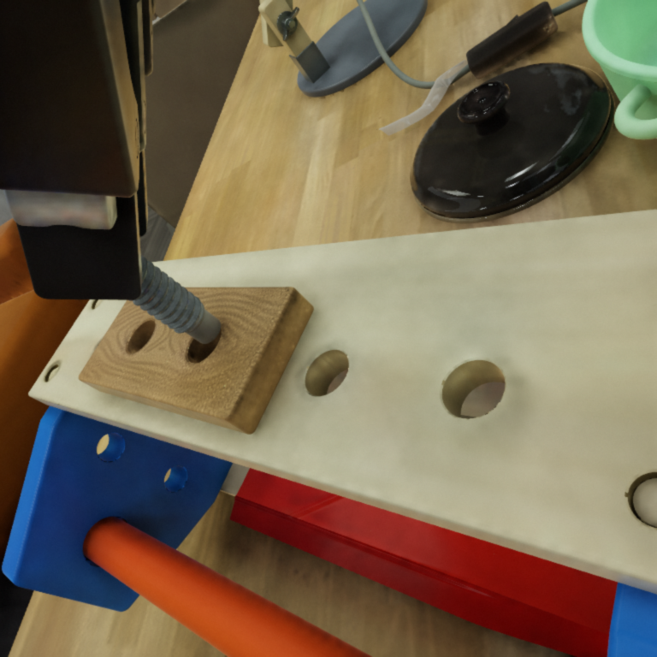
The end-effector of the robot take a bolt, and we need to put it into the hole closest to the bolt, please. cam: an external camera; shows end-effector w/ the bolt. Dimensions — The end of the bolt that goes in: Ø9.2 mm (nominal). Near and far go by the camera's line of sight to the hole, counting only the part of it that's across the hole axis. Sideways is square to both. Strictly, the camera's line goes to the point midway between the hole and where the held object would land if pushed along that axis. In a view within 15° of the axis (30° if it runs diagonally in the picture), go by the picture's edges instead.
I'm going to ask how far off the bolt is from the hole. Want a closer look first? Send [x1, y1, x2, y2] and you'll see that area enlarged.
[120, 230, 290, 400]
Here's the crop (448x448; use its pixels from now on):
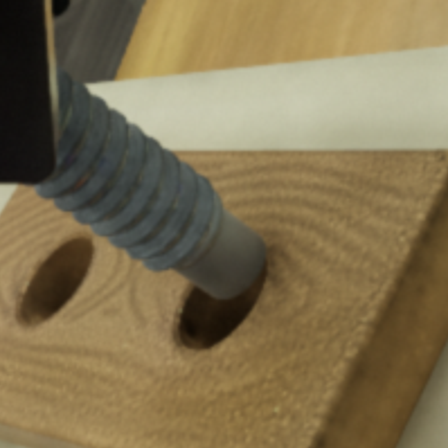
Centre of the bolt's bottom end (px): [239, 268]
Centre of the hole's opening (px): [219, 296]
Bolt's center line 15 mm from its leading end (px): [140, 197]
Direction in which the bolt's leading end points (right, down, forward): [0.53, 0.49, 0.69]
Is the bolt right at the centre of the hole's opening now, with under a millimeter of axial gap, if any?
Yes
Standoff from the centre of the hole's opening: 0.7 mm
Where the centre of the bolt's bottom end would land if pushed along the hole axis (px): [244, 271]
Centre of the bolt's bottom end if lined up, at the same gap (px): [214, 292]
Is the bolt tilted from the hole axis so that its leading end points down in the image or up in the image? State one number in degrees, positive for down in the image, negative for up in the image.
-1
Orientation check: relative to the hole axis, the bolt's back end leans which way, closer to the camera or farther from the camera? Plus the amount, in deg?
4° closer
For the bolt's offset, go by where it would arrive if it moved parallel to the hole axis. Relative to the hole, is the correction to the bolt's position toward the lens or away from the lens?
Away from the lens
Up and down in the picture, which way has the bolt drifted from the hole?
Up
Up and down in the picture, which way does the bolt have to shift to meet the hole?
Down
